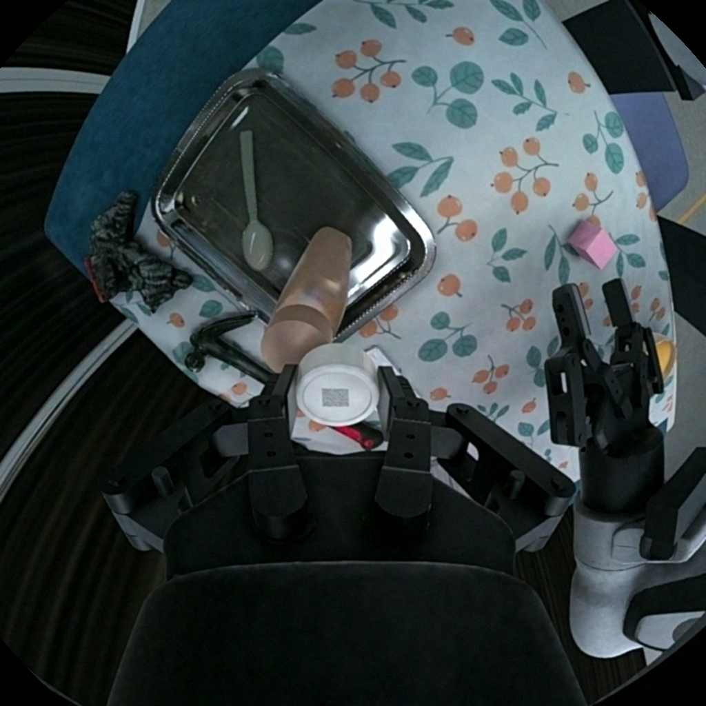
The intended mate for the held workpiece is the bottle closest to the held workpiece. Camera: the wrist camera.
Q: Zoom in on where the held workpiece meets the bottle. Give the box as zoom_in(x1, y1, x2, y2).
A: zoom_in(190, 190, 480, 480)
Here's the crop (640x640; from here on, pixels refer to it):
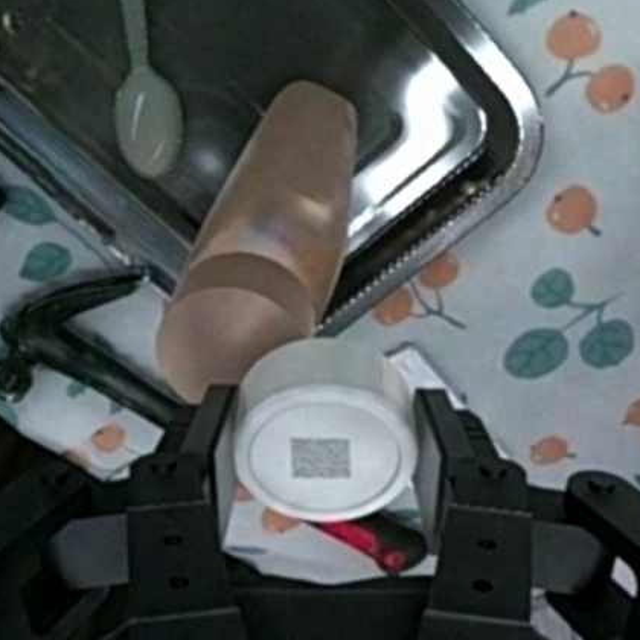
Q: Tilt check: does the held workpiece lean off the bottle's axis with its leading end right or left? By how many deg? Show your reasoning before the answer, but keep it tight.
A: Leading end at (324, 409)
10 mm back along its center line: (324, 437)
If it were straight, that would be at (322, 437)
The difference has a component of 2.4 px right
At about 4.43 px/mm, that's 2.4 / 4.43 = 0.5 mm
Its tail end leans asin(0.5 / 10) = 3° that way, so its leading end points left
Final answer: 3° left
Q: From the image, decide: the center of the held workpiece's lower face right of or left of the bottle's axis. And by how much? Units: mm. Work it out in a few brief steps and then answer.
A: Leading end at (324, 409), bottle at (231, 357)
Gap along the axis ≈ 3.6 mm
Pushed straight on, it lands at (325, 400)
Its miss has a component of 100.9 px right
Scale that way ≈ 4.23 px/mm
Offset = 100.9 / 4.23 = 23.9 mm
Final answer: 23.9 mm right
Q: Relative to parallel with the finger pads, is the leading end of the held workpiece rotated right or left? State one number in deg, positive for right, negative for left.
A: 0
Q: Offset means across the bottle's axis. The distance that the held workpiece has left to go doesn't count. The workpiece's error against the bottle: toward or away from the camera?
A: Away
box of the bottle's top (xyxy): [155, 288, 309, 418]
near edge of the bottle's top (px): (240, 288)
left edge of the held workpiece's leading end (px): (237, 396)
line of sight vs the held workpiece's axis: 40°
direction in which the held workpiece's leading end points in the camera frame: [-0.04, -0.58, 0.81]
